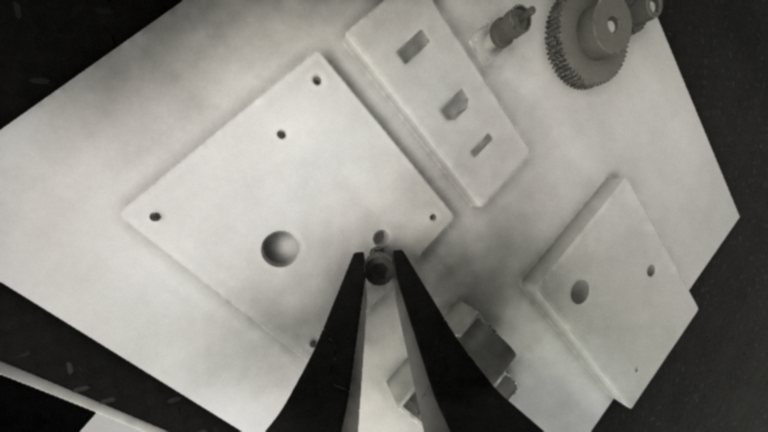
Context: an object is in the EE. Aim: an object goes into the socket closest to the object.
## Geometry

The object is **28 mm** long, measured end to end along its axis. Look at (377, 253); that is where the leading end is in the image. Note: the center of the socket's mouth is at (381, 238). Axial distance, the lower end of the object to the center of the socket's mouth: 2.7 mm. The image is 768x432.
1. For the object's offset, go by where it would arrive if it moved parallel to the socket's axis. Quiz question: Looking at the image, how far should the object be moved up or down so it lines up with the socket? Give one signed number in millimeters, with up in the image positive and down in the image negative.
+7.4 mm
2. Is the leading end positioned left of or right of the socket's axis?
Left
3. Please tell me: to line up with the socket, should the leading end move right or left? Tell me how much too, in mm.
3.2 mm right
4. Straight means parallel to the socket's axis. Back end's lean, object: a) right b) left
b
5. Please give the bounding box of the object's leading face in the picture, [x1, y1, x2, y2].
[369, 246, 385, 261]
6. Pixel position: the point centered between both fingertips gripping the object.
(375, 257)
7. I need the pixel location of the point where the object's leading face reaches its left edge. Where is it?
(369, 253)
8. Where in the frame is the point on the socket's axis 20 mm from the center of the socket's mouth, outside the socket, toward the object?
(394, 245)
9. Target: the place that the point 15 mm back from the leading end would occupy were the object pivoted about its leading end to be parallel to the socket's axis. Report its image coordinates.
(386, 260)
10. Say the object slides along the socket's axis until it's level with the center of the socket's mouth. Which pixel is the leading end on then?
(375, 252)
